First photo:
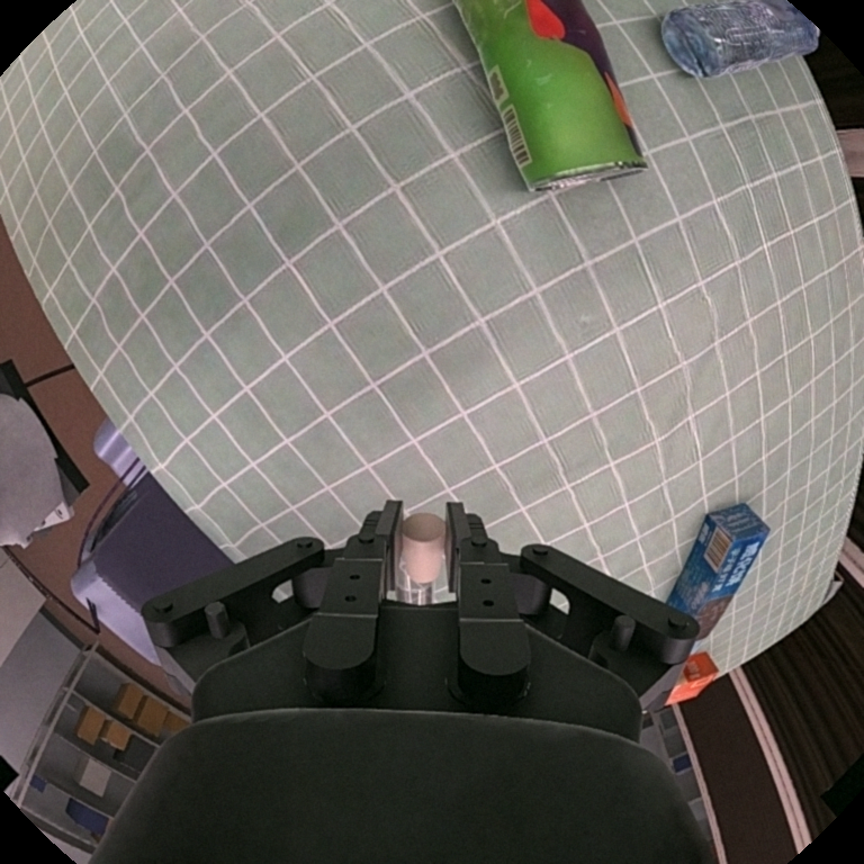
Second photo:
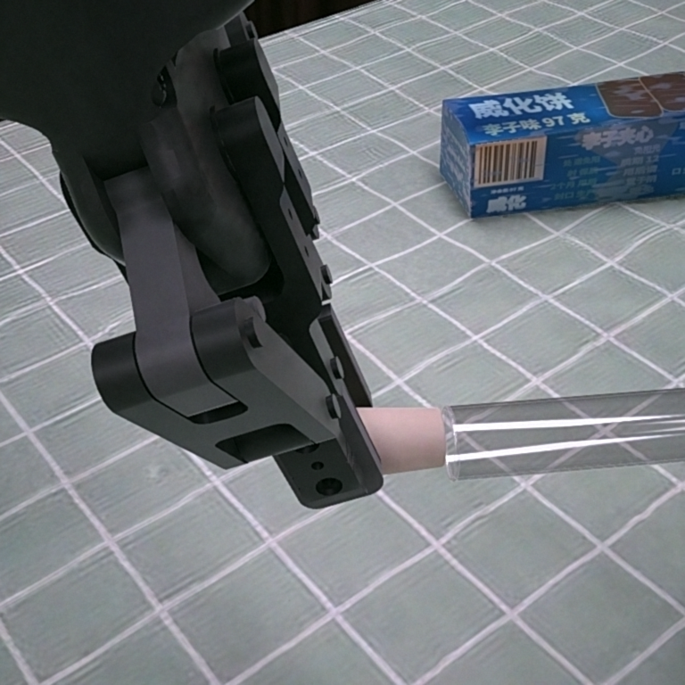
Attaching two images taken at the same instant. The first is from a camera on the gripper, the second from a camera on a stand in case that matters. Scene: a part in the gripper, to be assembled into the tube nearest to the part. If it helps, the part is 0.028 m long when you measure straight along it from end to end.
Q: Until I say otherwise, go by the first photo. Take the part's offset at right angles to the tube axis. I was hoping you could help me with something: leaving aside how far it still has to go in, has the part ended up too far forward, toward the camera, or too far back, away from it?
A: back
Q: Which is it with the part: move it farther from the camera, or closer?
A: Move it closer to the camera, 1.5 mm.
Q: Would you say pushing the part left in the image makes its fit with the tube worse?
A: No
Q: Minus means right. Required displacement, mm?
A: 4.2 mm
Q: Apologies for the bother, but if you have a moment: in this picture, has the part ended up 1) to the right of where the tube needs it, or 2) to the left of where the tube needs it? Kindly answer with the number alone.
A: 1
